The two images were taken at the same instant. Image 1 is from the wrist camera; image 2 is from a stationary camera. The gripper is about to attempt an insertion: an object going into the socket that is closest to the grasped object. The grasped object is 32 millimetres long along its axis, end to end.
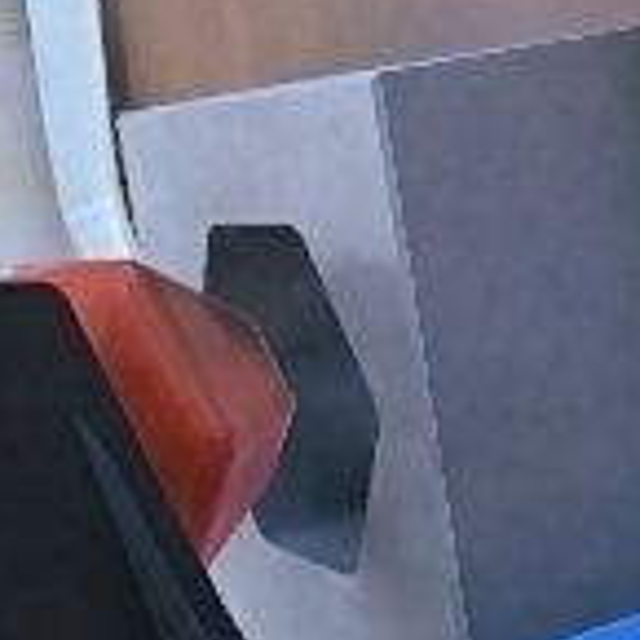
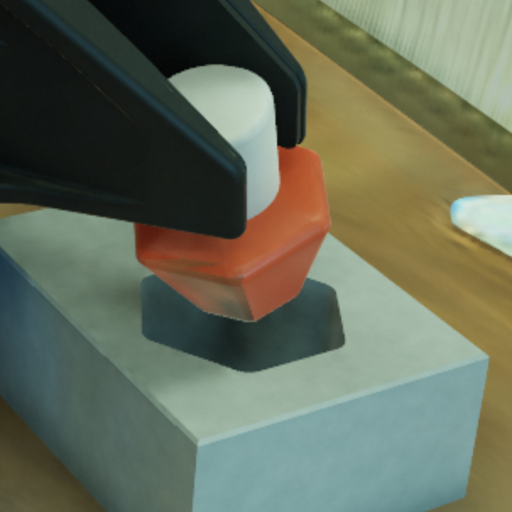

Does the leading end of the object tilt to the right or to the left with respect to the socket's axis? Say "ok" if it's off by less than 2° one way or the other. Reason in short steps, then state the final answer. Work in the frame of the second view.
Leading end at (248, 284)
30 mm back along its center line: (208, 117)
If it were straight, that would be at (267, 84)
The difference has a component of 55.7 px to the left
At about 7.81 px/mm, that's 55.7 / 7.81 = 7.1 mm
Its back end leans asin(7.1 / 30) = 14° that way, so its leading end points to the right
Final answer: Right
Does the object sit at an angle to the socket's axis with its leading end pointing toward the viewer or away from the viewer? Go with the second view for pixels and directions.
Away
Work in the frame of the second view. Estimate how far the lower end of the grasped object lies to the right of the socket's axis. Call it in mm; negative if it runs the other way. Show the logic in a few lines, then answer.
Leading end at (248, 284), socket at (241, 311)
Gap along the axis ≈ 4.6 mm
Pushed straight in, it lands at (246, 312)
Its miss has a component of 4.6 px to the right
Scale that way ≈ 7.17 px/mm
Offset = 4.6 / 7.17 = 0.6 mm
Final answer: 0.6
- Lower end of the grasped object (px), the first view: (225, 398)
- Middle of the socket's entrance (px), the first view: (278, 393)
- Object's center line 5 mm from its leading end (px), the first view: (181, 409)
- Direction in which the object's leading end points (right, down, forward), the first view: [0.72, -0.12, 0.68]
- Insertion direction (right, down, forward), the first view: [0.90, -0.19, 0.38]
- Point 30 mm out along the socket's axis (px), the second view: (260, 114)
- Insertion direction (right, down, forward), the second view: [-0.11, 0.85, 0.51]
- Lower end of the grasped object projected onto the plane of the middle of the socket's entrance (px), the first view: (275, 385)
